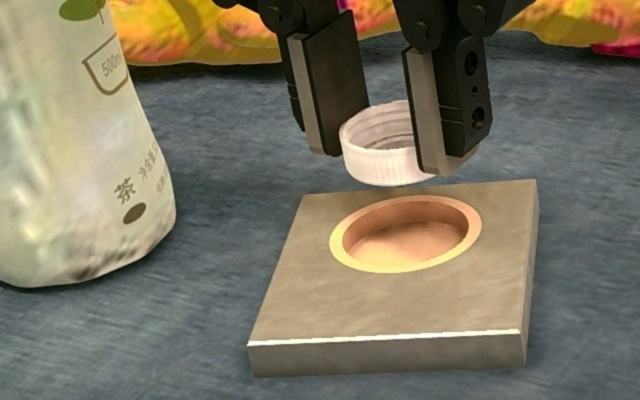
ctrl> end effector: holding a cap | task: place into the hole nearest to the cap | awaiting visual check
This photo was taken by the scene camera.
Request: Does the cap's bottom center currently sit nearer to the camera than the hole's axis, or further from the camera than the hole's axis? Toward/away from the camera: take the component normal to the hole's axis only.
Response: further
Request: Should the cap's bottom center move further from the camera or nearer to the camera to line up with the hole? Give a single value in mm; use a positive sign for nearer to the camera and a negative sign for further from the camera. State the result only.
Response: 8.8
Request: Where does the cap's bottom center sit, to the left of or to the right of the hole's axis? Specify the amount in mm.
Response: right, 2.5 mm
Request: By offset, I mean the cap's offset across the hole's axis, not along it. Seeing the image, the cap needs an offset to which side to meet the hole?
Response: The left
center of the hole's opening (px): (405, 232)
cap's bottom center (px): (402, 160)
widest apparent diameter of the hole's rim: 128 px
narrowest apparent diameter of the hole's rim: 62 px
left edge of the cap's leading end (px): (346, 169)
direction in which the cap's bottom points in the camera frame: [0.16, 0.87, 0.46]
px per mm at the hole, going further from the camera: 1.7
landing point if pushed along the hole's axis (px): (411, 216)
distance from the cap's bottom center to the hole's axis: 9.1 mm
